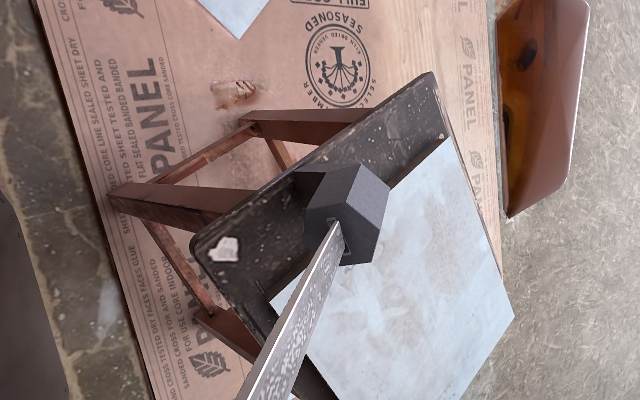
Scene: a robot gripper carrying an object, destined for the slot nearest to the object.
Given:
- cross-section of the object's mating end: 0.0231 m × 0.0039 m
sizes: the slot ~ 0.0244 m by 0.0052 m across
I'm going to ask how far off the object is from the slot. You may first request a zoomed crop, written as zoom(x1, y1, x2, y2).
zoom(230, 170, 410, 350)
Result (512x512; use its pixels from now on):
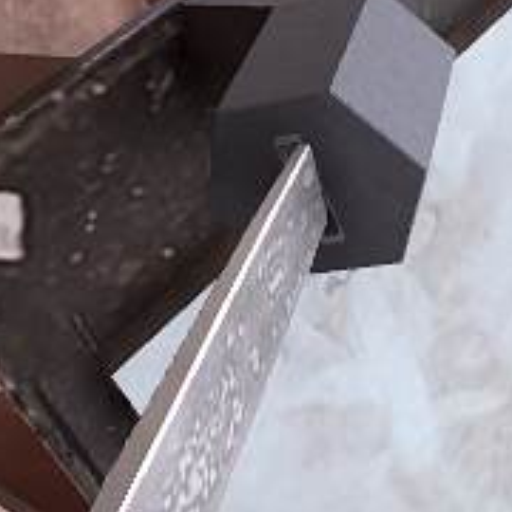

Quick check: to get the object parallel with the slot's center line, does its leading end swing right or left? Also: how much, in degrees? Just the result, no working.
3° left

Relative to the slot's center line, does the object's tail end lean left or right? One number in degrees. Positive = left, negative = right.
3

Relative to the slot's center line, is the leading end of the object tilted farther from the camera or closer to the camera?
Closer

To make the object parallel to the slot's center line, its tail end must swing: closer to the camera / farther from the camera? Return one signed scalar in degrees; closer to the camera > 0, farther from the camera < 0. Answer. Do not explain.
4

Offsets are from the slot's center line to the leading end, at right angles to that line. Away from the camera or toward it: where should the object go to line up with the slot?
Away from it

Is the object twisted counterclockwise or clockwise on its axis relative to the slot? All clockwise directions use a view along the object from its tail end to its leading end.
Clockwise

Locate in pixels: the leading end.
[312, 183]

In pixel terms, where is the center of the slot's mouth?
[309, 190]

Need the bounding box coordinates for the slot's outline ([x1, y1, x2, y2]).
[277, 141, 341, 237]

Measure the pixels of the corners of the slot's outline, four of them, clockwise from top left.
[277, 145], [300, 141], [341, 234], [319, 237]

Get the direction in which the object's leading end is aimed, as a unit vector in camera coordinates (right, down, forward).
[0.33, -0.56, 0.76]

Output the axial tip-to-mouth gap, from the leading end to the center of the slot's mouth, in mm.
5.2

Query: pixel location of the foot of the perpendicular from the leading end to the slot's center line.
[304, 205]

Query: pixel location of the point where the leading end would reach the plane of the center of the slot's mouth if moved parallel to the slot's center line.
[318, 168]
